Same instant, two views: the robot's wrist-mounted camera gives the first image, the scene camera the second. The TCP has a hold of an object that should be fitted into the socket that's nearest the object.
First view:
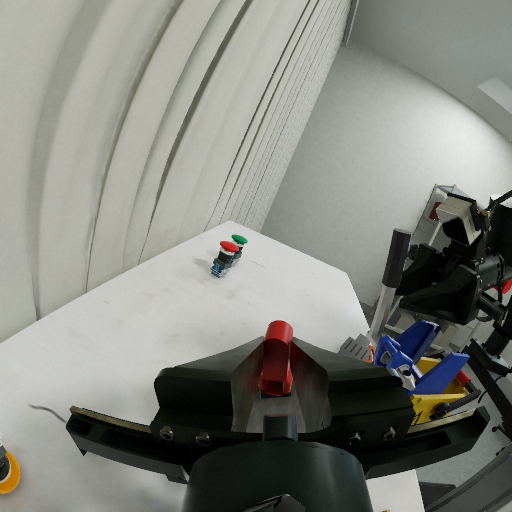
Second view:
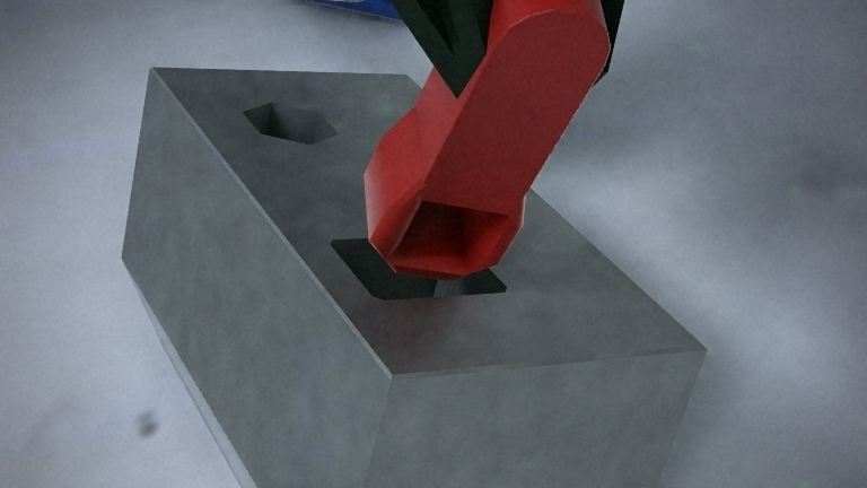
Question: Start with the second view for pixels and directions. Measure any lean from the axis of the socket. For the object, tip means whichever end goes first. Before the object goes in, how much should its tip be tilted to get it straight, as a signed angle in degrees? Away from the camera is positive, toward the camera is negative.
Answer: -20°
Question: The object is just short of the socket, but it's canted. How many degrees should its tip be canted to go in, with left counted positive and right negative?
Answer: -10°
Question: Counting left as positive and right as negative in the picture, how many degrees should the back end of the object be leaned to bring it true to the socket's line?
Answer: 10°
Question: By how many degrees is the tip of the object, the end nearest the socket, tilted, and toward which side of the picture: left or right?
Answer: 10° to the left
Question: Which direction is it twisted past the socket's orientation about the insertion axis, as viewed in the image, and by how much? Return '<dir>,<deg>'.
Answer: clockwise,16
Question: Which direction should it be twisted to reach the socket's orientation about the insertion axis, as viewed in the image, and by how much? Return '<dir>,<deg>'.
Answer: counterclockwise,16
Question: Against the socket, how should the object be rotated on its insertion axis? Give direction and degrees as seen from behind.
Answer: Anticlockwise 16°
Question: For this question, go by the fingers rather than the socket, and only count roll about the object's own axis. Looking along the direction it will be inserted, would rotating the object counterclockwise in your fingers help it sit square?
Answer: Yes
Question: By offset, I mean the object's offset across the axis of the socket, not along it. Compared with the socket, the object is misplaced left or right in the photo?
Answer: Left
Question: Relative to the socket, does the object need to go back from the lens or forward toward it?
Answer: Forward toward the lens, 1.8 mm.
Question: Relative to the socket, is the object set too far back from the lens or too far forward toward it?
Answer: Too far back from the lens, 1.8 mm.
